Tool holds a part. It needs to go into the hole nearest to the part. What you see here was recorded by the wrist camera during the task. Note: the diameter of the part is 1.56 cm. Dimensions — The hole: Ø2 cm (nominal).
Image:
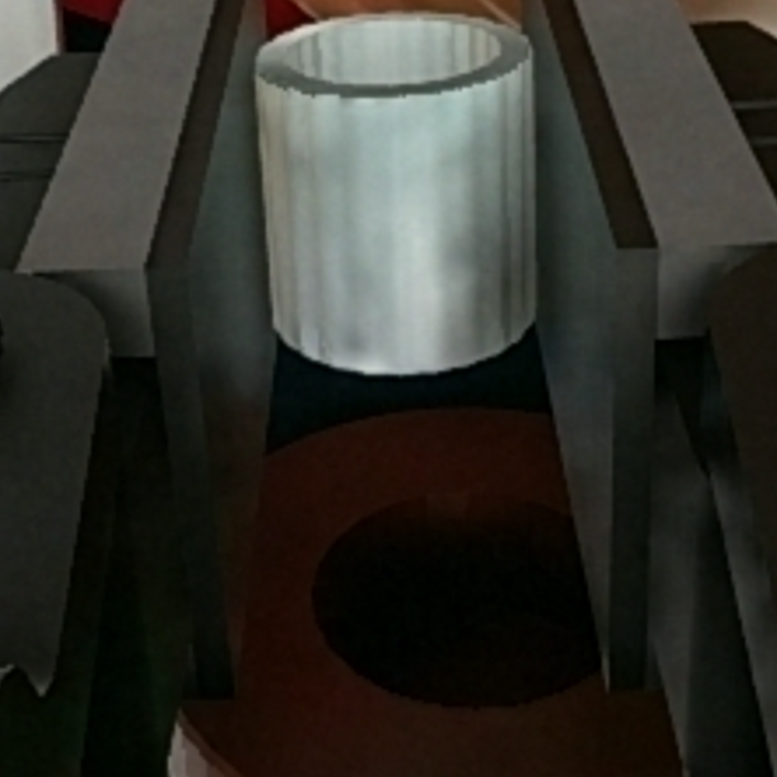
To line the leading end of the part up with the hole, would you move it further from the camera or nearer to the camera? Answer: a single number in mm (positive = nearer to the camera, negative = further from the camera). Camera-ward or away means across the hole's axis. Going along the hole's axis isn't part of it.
1.8

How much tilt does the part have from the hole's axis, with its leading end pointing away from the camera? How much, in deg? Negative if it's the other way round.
-5

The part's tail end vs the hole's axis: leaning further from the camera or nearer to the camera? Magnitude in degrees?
5 degrees further

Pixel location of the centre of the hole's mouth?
[470, 591]

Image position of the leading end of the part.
[403, 317]

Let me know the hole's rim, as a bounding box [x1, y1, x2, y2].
[311, 491, 632, 708]

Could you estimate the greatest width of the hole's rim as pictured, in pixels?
322

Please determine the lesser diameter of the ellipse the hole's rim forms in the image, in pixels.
216

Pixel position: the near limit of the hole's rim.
[475, 708]

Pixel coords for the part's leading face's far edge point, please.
[404, 261]

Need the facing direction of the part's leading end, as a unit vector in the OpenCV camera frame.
[0.06, 0.93, 0.36]

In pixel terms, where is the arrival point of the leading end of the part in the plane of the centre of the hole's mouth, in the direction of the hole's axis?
[411, 571]

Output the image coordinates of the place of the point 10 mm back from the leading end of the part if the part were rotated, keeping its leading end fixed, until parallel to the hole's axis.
[399, 166]

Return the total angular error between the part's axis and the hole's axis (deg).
5
